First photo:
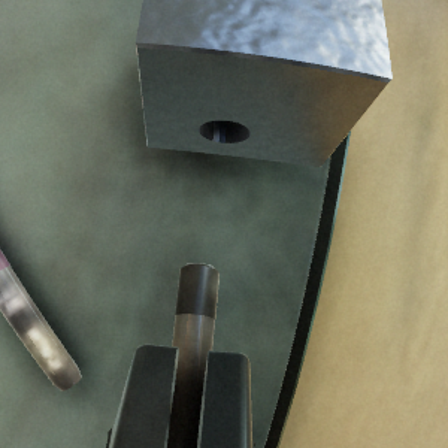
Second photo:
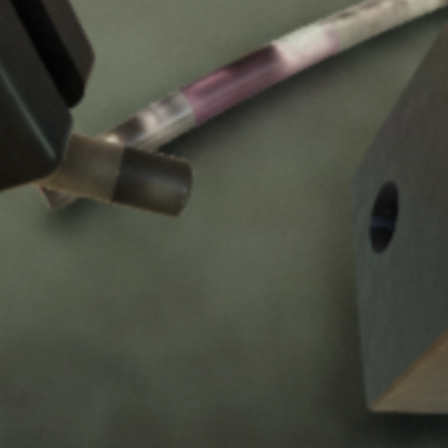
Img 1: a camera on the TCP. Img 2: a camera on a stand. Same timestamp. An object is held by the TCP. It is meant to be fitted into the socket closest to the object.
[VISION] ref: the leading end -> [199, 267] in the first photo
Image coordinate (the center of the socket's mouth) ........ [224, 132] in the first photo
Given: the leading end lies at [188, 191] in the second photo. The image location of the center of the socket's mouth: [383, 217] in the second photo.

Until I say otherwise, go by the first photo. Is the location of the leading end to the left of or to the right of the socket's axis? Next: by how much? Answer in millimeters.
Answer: left, 3 mm
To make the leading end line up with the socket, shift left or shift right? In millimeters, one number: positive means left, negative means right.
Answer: -3
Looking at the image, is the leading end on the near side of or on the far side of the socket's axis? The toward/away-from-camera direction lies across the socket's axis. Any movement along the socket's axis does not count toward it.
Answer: far side
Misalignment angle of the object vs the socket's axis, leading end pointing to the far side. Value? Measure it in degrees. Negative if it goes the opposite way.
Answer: +7
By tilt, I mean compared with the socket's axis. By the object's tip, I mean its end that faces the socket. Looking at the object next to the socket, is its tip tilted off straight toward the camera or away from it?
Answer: Its tip is tilted off away from the camera.
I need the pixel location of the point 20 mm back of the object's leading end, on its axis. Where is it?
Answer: [189, 368]
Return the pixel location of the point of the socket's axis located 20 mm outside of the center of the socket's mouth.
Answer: [217, 226]
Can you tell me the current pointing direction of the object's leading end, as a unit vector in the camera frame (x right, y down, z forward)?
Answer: [0.11, -0.94, 0.32]
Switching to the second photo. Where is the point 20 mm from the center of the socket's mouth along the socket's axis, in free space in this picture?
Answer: [245, 193]
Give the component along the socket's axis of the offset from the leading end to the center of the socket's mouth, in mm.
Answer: 28 mm
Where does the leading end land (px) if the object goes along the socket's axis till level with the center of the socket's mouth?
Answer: [371, 221]
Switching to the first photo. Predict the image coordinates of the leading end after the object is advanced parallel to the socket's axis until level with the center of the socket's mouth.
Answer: [211, 139]
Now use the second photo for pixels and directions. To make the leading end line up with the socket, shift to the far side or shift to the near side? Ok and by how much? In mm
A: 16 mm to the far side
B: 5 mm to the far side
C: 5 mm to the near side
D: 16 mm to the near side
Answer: C
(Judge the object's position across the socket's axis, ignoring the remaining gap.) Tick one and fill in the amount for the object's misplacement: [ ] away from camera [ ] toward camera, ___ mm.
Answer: Away from camera, 5 mm
